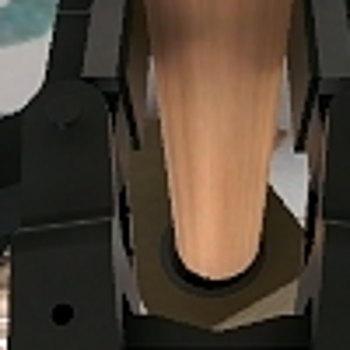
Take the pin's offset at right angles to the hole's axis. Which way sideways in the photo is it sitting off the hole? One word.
right

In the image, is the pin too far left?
No

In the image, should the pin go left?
Yes

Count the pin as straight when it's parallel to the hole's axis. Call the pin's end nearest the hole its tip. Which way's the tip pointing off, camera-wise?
Away from the camera.

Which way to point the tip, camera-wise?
Toward the camera.

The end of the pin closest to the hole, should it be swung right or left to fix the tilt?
It should be swung right.
